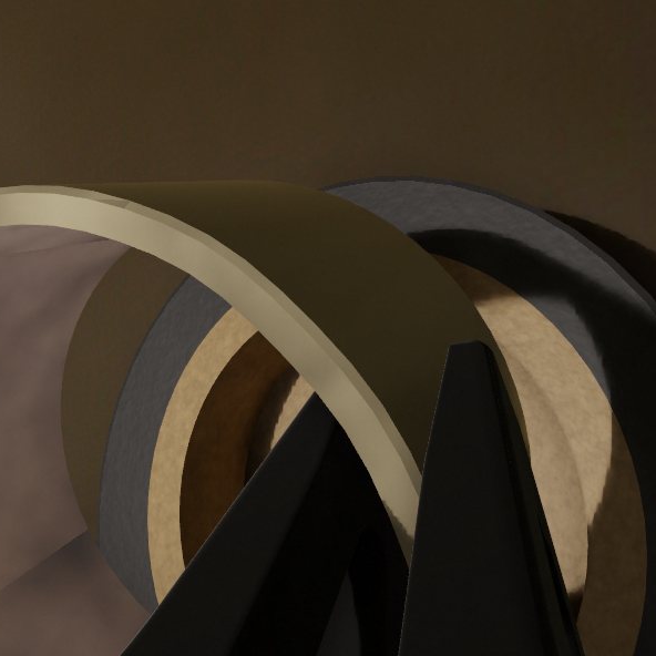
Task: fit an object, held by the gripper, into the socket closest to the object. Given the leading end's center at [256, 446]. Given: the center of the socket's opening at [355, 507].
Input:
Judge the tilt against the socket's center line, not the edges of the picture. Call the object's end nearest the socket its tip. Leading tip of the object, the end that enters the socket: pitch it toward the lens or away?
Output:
Toward the lens
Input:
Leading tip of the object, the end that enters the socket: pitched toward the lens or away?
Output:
Away
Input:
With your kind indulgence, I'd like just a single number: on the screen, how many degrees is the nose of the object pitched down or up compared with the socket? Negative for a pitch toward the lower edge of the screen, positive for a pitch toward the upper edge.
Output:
+20°
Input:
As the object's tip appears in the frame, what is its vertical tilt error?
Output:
Tip tilted up
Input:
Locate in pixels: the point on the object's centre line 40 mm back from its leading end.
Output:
[91, 578]
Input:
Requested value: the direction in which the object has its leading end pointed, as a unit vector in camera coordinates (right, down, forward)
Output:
[0.36, -0.08, 0.93]
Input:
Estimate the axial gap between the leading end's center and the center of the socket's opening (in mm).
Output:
38.1 mm
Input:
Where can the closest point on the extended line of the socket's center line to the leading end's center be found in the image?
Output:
[248, 526]
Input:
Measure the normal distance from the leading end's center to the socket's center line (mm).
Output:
11.9 mm
